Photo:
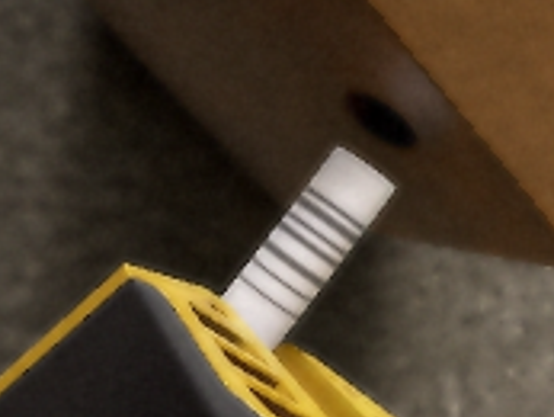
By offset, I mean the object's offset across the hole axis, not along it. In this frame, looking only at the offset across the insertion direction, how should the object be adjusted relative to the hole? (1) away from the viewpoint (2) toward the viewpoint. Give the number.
1
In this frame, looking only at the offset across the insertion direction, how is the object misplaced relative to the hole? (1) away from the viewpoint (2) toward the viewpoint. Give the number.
2
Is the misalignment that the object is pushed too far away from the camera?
No
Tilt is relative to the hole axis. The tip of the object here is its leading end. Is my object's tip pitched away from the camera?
No.
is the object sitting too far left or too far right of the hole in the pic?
too far right
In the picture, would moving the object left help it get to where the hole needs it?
Yes
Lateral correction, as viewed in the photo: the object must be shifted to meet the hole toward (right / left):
Left
